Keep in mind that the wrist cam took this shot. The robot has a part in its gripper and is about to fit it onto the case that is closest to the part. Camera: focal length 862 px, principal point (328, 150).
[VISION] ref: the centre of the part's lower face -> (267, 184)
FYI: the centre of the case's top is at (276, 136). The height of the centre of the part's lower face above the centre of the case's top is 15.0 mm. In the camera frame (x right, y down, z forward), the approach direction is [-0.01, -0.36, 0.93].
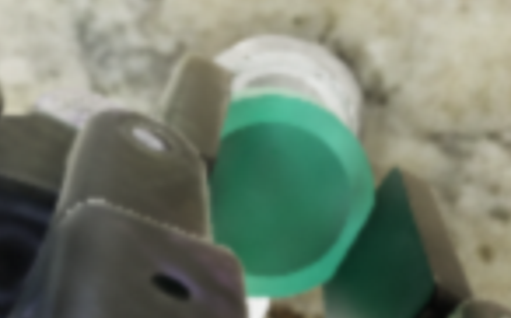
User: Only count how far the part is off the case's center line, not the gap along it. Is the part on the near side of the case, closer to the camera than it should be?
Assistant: No
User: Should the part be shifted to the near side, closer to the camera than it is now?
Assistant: Yes
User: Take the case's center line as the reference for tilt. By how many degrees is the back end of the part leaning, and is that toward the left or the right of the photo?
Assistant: 5°, toward the right.
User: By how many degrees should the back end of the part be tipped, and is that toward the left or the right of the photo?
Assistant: 5°, toward the left.
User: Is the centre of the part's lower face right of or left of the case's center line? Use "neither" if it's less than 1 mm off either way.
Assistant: neither
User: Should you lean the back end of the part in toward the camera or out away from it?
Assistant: away
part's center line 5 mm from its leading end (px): (269, 193)
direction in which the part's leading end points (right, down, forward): [-0.12, -0.23, 0.97]
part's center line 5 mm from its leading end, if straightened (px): (265, 197)
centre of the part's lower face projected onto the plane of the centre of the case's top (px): (272, 149)
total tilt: 10°
